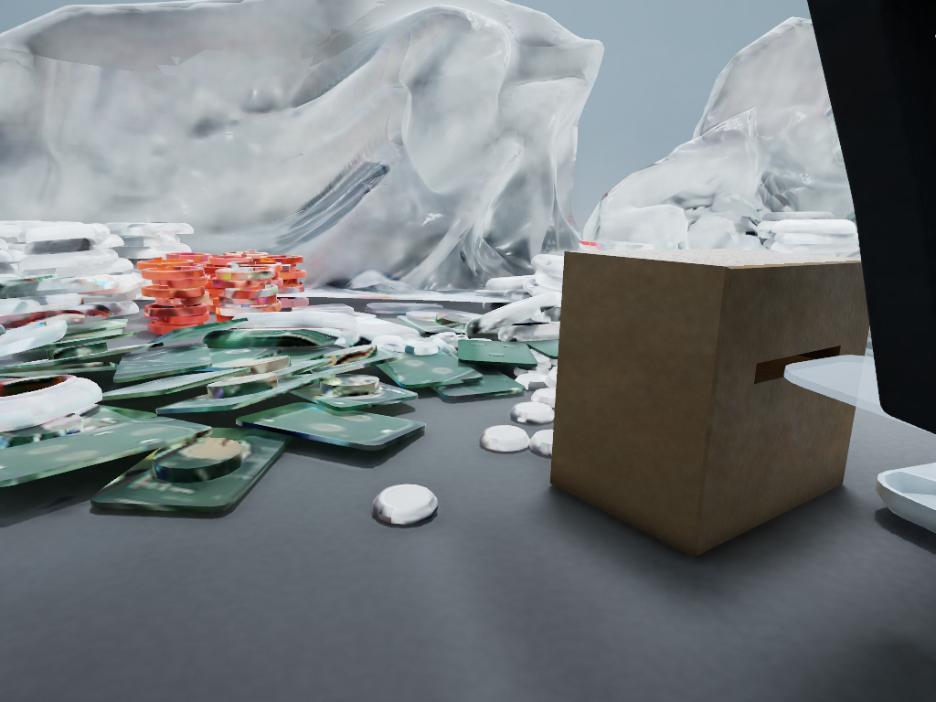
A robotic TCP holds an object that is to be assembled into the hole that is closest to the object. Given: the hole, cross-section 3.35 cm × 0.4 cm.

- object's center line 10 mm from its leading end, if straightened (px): (870, 373)
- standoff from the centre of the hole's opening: 1.5 mm
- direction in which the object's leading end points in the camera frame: [-0.50, -0.29, 0.82]
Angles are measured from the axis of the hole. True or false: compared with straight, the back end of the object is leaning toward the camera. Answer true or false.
true
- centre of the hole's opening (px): (800, 363)
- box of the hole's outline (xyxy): [753, 345, 840, 384]
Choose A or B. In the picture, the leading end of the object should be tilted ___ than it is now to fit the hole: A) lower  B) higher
A
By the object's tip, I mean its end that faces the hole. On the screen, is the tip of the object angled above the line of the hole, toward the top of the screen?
Yes
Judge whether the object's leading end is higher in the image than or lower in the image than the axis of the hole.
higher
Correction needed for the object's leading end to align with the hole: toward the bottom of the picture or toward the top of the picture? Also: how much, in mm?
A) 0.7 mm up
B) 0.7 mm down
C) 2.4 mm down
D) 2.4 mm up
B
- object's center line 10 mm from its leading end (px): (867, 379)
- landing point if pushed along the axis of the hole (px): (808, 361)
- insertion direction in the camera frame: [-0.59, -0.19, 0.79]
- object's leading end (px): (816, 362)
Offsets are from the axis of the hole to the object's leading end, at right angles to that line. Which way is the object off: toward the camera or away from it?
Away from the camera, 3.2 mm.
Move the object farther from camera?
No
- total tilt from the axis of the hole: 8°
